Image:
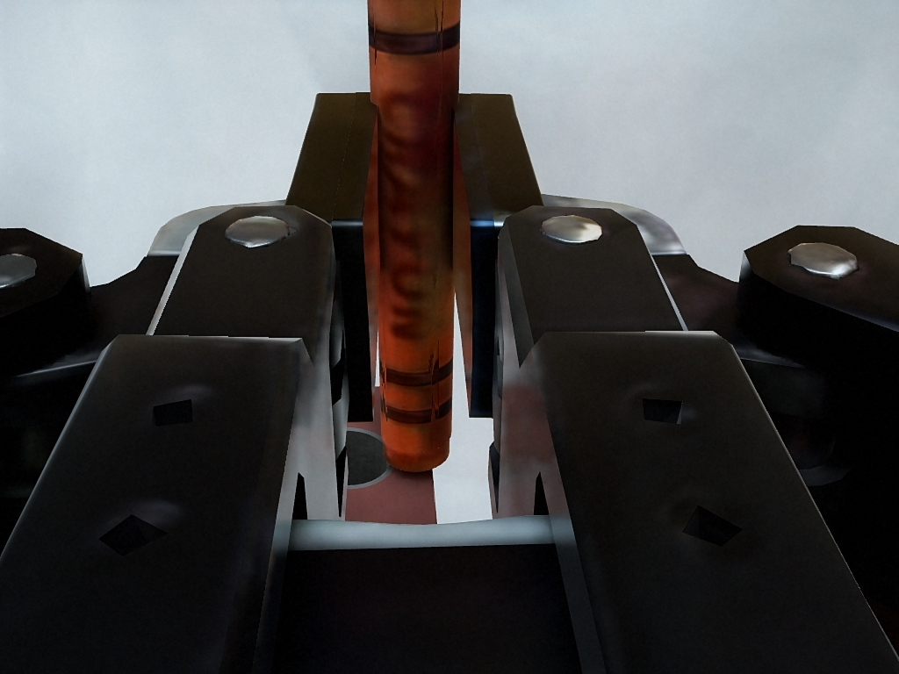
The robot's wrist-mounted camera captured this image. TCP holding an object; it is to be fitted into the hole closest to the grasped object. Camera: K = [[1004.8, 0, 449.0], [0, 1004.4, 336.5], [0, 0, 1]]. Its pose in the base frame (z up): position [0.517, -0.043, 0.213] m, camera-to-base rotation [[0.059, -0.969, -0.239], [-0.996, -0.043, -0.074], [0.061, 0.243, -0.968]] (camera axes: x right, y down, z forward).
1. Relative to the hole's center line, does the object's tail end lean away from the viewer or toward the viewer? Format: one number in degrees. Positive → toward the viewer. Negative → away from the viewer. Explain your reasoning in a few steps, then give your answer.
If it were straight, the object would be seen about 40° from end-on
It's seen about 48° from end-on
Its tail end leans 48 - 40 = 8° away from the viewer, so its leading end points toward the viewer
So: -8

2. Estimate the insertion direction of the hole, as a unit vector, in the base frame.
[-0.88, 0.00, -0.48]

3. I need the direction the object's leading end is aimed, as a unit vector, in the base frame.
[-0.93, -0.07, -0.37]

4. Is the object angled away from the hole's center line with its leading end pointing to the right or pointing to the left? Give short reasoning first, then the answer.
Leading end at (416, 455)
50 mm back along its center line: (413, 135)
If it were straight, that would be at (443, 163)
The difference has a component of 29.9 px to the left
At about 8.79 px/mm, that's 29.9 / 8.79 = 3.4 mm
Its tail end leans asin(3.4 / 50) = 4° that way, so its leading end points to the right
So: Right

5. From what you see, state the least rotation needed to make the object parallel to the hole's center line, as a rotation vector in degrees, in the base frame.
[2, -7, -3]

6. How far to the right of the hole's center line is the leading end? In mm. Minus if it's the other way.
10.0

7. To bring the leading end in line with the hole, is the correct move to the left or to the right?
Left

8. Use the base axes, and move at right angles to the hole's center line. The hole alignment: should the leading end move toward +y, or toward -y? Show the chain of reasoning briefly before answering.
Move to the right ≈ -10.0 mm, along [-0.01, -1.00, 0.02]
Move away from the viewer ≈ -0.1 mm, along [0.48, -0.02, -0.88]
y: -10.0 × -1.0 + -0.1 × -0.02 = 10.0 mm
So: +y
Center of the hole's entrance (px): (347, 457)
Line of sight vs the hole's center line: 40 degrees
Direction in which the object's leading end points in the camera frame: [-0.01, 0.81, 0.58]
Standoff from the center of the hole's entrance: 1.0 mm
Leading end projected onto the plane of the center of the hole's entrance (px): (416, 460)
